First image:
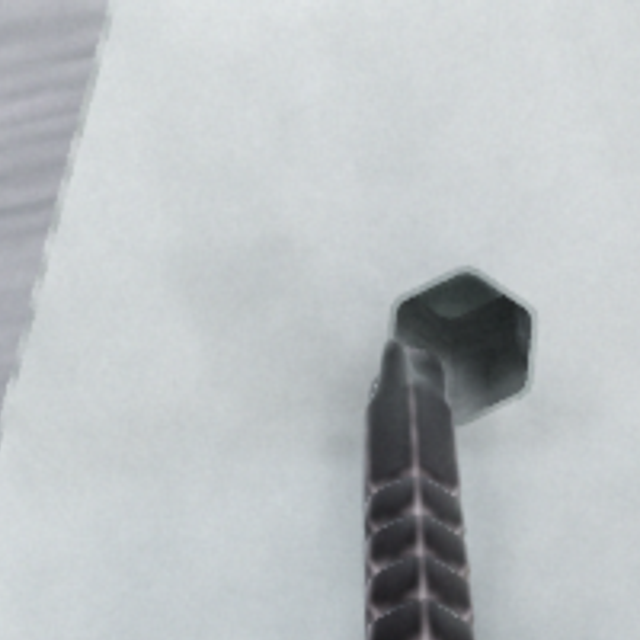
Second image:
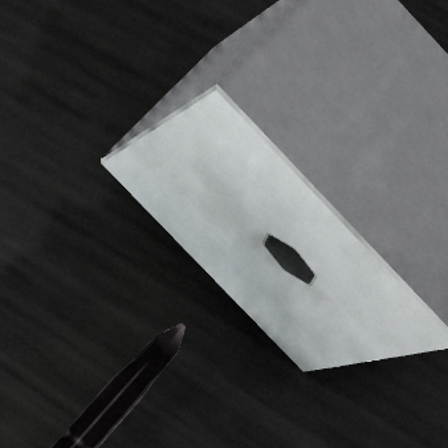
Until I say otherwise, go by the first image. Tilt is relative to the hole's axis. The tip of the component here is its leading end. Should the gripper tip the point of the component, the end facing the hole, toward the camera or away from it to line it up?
Away from it
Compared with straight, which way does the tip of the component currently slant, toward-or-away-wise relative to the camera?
Toward the camera
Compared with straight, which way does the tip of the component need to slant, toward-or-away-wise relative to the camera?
Away from the camera
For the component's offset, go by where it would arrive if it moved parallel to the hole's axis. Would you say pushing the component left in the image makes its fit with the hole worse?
Yes
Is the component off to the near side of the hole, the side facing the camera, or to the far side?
near
